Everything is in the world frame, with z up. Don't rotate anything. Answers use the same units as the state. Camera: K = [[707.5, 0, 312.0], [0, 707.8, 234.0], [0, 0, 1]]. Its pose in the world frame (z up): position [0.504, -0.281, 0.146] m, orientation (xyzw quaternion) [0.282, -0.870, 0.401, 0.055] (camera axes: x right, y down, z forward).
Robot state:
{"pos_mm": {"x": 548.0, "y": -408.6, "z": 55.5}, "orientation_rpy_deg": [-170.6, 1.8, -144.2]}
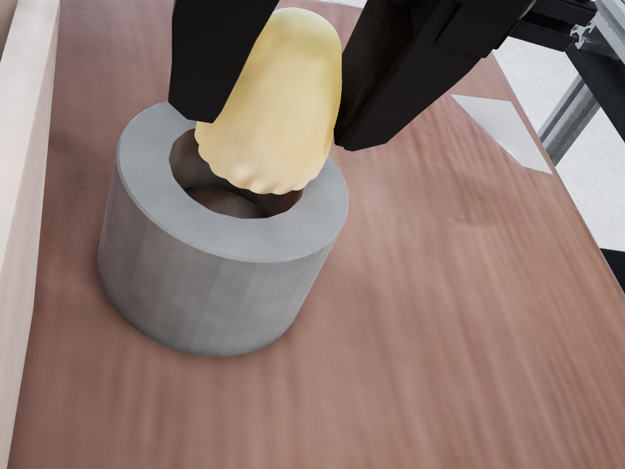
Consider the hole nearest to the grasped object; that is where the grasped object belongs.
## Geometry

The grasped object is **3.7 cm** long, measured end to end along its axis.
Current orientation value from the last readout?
[-170.6, 1.8, -144.2]
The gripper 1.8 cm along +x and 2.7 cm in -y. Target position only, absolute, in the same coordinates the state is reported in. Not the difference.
{"x": 566.0, "y": -435.6, "z": 55.5}
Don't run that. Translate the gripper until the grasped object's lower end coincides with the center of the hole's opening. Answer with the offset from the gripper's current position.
{"x": 1.0, "y": 5.4, "z": -4.1}
